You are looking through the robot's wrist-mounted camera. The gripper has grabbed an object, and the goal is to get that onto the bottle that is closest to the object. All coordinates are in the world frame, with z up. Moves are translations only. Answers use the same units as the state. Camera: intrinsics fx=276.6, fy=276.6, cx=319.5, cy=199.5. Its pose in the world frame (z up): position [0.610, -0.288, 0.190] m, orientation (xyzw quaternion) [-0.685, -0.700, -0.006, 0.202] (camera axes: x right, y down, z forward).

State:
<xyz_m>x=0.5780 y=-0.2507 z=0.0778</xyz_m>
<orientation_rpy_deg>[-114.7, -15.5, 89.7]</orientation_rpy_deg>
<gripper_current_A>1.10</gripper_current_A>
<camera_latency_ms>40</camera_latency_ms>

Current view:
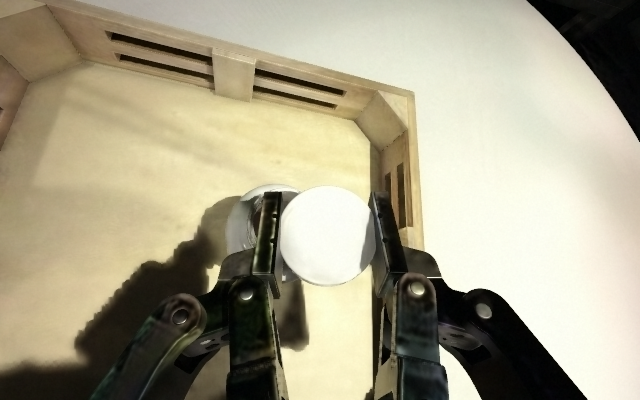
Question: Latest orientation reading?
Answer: [-114.7, -15.5, 89.7]

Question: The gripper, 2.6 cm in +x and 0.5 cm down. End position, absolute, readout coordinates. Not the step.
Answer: x=0.6040 y=-0.2507 z=0.0728
